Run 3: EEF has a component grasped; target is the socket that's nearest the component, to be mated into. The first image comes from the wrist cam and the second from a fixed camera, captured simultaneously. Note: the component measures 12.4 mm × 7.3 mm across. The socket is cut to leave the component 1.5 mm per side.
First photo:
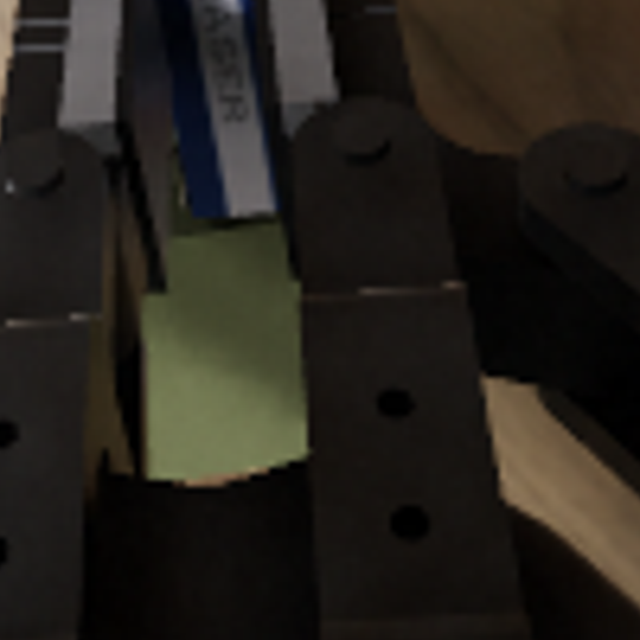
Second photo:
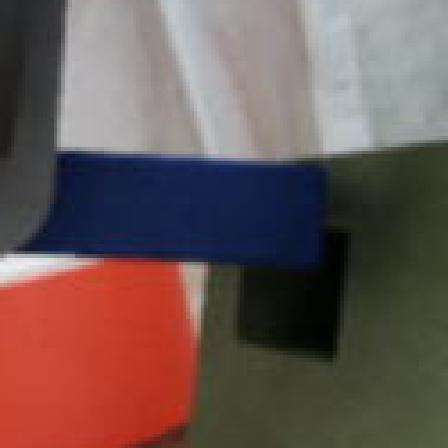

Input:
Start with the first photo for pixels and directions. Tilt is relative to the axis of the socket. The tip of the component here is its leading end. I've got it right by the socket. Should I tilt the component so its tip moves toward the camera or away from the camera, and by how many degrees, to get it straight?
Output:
Tip away from the camera, 5°
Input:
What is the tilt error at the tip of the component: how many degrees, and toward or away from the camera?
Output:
5° toward the camera
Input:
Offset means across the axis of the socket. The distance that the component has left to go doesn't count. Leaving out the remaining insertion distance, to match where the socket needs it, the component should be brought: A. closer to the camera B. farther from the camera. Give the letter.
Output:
B
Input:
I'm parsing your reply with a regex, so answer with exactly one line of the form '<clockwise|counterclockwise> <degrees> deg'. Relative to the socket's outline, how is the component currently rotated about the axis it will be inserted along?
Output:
clockwise 5 deg
